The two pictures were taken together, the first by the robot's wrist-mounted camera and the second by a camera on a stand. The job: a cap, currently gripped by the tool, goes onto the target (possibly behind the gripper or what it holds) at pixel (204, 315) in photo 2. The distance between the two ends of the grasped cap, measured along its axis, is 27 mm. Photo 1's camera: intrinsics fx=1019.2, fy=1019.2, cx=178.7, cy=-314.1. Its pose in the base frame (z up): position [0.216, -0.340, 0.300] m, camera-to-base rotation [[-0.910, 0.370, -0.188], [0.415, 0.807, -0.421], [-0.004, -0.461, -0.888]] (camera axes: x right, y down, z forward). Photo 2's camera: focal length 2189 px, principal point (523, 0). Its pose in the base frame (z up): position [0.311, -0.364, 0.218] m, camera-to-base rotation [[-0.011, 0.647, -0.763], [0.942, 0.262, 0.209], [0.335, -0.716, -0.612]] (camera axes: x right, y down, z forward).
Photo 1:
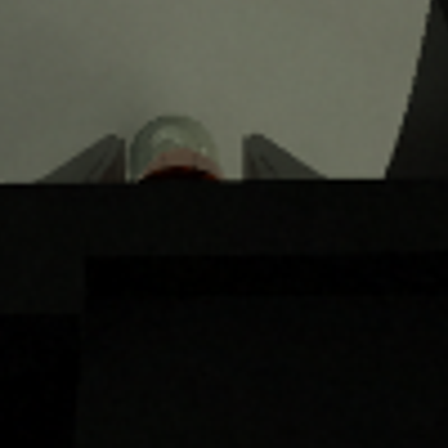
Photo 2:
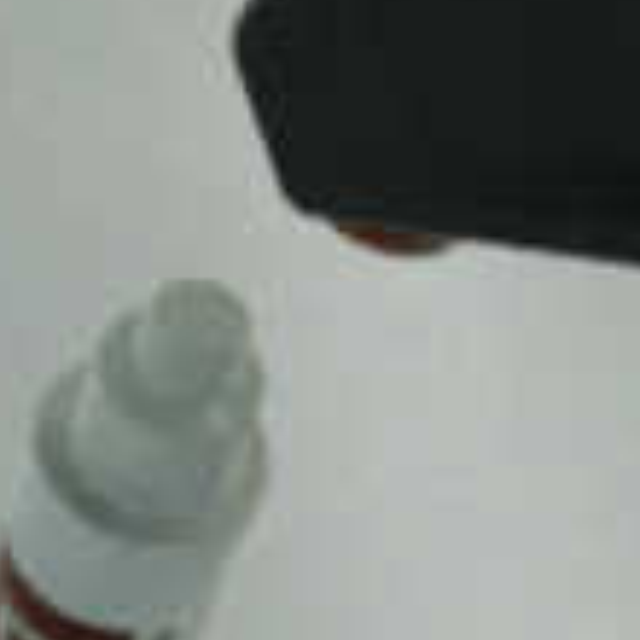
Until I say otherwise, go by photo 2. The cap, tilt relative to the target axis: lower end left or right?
left
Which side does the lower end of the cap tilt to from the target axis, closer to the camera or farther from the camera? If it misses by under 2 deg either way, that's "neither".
farther
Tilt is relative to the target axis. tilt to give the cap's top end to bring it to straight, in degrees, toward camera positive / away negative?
-7°
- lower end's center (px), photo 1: (184, 200)
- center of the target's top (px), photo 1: (169, 161)
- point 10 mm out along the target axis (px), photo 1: (168, 158)
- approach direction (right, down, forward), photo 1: [0.00, 0.46, 0.89]
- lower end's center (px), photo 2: (385, 153)
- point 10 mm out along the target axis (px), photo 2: (243, 216)
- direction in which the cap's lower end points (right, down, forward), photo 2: [-0.52, 0.52, 0.67]
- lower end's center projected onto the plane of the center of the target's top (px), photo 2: (302, 341)
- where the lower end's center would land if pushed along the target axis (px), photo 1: (184, 201)
